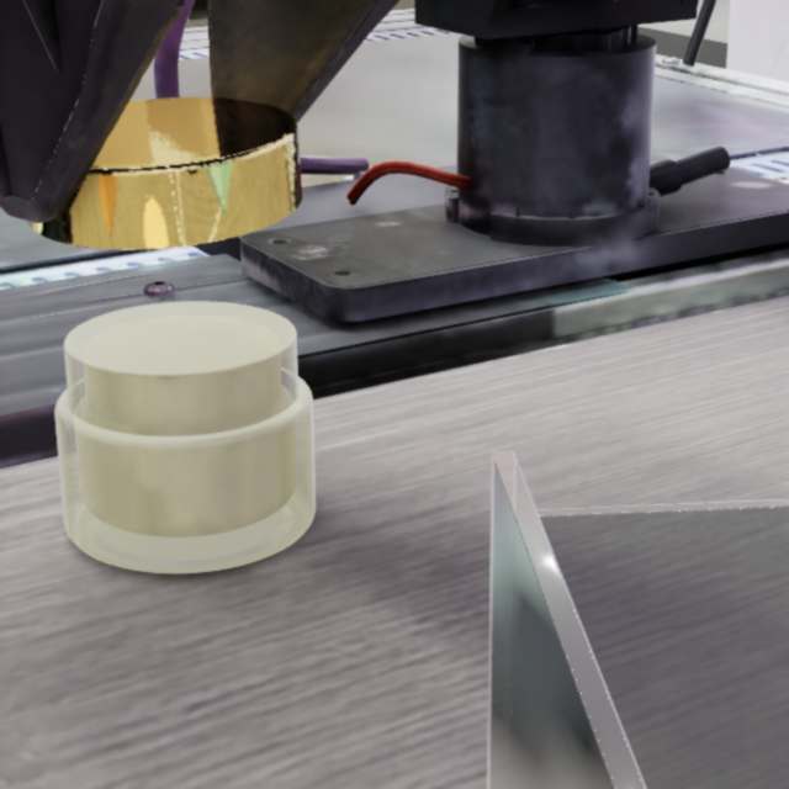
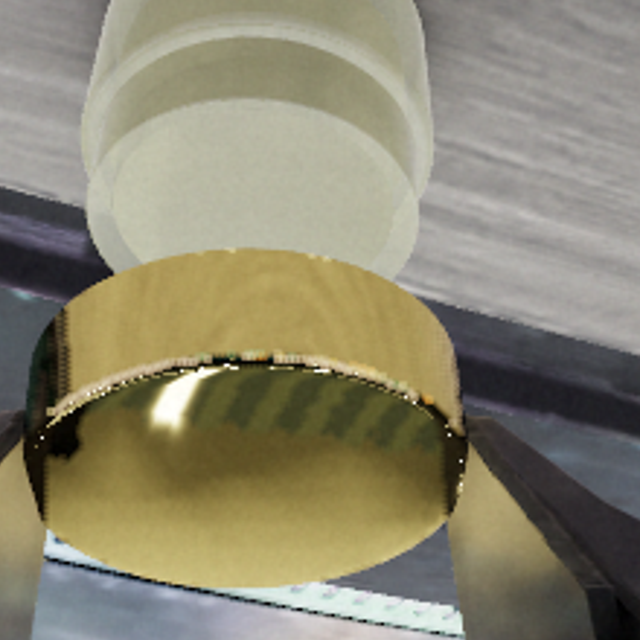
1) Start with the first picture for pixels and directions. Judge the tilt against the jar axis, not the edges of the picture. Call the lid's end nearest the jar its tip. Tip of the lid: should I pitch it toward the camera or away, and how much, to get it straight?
Toward, 3°
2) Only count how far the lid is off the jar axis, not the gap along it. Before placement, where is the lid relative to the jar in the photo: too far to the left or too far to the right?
It's too far to the left.
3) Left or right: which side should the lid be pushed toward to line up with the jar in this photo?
right
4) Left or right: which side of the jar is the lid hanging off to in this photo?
left
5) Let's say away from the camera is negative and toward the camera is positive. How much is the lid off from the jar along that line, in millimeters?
-1.3 mm
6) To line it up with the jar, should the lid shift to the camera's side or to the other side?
the camera's side
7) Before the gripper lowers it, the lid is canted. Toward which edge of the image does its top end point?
Left
